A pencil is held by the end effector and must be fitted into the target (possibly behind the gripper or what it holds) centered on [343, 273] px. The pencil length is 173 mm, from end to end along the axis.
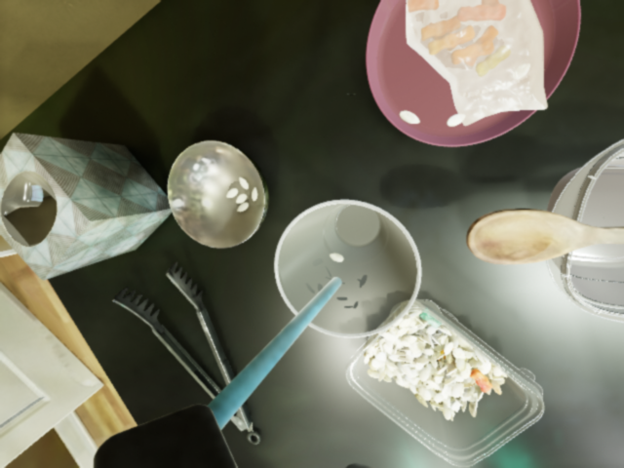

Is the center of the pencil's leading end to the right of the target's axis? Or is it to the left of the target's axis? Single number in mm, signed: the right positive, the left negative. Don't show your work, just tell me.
-2.4
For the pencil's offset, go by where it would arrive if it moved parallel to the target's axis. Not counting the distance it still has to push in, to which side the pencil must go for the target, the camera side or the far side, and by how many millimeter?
To the camera side, 3.0 mm.
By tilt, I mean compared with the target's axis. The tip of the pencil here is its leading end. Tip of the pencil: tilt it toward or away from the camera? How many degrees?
Toward, 2°
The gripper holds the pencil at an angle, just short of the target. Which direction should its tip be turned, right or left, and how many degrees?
Left, 9 degrees
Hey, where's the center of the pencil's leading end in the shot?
(337, 281)
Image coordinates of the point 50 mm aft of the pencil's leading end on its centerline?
(308, 313)
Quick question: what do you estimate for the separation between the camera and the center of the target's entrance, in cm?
18.9 cm
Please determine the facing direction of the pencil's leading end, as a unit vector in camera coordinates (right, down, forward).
[0.36, -0.15, 0.92]
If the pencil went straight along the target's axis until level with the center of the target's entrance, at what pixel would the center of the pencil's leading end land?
(338, 276)
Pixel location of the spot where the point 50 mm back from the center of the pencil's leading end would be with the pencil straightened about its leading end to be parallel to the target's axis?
(323, 322)
